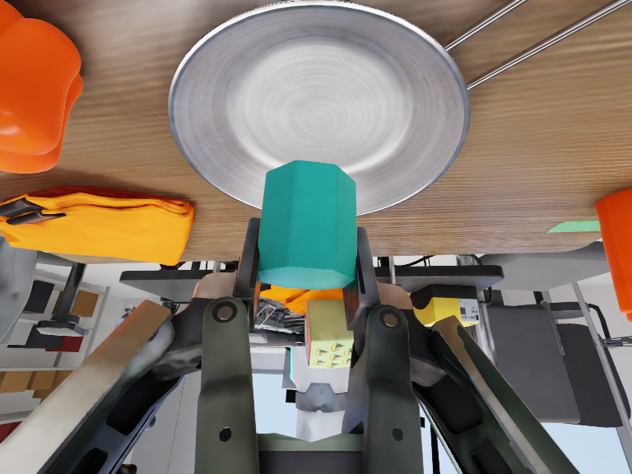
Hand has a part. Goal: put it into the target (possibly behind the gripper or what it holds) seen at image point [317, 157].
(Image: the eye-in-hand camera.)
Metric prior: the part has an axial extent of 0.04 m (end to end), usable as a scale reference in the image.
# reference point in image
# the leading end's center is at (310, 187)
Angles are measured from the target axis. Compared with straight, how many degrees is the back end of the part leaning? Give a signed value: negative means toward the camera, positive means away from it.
+3°

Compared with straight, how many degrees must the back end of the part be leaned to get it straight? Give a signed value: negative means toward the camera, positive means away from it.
-3°

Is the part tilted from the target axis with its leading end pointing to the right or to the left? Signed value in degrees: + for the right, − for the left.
1

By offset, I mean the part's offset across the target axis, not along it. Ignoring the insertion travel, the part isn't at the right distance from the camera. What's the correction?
Move it farther from the camera.

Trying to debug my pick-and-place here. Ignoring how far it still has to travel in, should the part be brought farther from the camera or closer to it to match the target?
Farther
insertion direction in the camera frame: [0.02, -0.92, 0.40]
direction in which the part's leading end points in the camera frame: [0.04, -0.94, 0.35]
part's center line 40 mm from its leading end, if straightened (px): (306, 278)
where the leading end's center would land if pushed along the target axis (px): (311, 140)
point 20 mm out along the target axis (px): (316, 191)
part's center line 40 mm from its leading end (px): (305, 279)
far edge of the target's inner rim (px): (314, 217)
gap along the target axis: 25.6 mm
